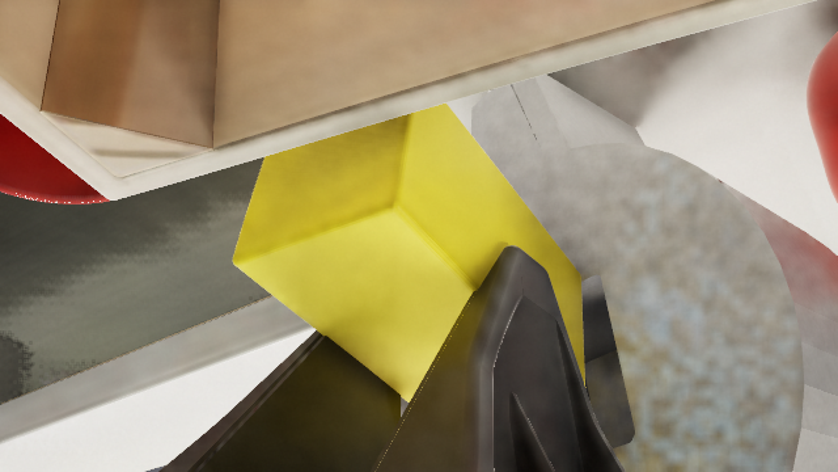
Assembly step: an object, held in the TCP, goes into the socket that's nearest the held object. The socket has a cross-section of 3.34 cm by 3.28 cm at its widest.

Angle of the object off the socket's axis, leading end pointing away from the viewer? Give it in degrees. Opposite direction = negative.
7

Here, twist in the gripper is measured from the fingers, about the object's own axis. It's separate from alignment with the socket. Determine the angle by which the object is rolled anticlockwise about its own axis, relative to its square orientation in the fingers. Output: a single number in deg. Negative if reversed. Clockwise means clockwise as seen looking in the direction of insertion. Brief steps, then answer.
Across its leading end, its midline runs from [452, 369] to [585, 337]
Square in the fingers, that would run from [452, 370] to [585, 336]
So it's rolled about 1° clockwise
Answer: -1

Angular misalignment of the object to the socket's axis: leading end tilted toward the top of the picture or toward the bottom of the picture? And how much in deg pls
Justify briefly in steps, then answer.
Leading end at [516, 354]
50 mm back along its center line: [361, 202]
If it were straight, that would be at [298, 293]
The difference has a component of 102.9 px toward the top of the picture
At about 6.44 px/mm, that's 102.9 / 6.44 = 16.0 mm
Its back end leans asin(16.0 / 50) = 19° that way, so its leading end points toward the bottom of the picture
Answer: down, 19°

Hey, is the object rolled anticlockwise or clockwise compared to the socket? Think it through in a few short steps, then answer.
Across its leading end, its midline runs from [452, 369] to [585, 337]
Matched to the socket, that would run from [452, 371] to [585, 335]
So it's rolled about 2° clockwise
Answer: clockwise

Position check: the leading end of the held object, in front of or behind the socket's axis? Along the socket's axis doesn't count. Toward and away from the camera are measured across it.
behind

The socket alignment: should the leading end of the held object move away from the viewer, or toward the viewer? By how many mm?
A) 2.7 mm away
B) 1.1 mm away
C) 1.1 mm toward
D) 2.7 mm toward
D
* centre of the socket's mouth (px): [548, 380]
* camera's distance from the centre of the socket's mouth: 16.1 cm
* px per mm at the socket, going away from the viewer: 3.9
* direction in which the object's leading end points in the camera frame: [0.55, 0.56, 0.62]
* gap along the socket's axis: 7.7 mm
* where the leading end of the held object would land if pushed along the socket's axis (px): [542, 361]
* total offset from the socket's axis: 4.2 mm
